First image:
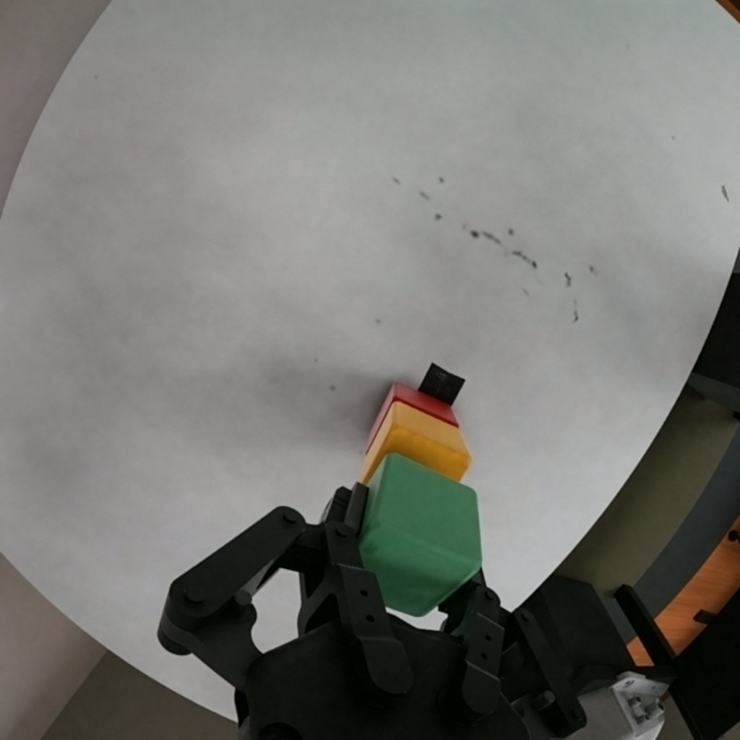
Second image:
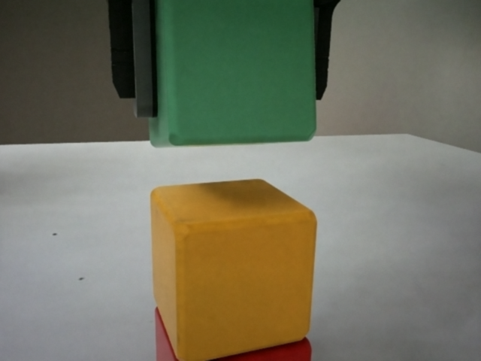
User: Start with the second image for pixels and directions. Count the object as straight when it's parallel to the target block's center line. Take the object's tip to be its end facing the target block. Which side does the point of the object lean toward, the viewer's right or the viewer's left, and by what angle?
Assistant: The viewer's right, 3.1°
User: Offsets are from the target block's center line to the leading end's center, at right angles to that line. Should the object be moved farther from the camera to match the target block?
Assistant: No
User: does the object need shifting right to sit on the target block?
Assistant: yes
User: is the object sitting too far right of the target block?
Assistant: no
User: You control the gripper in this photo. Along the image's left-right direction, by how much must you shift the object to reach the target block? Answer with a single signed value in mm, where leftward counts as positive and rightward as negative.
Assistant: -1 mm
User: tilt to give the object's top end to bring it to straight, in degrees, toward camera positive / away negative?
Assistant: +11.2°
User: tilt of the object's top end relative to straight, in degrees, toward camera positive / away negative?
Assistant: -11.2°
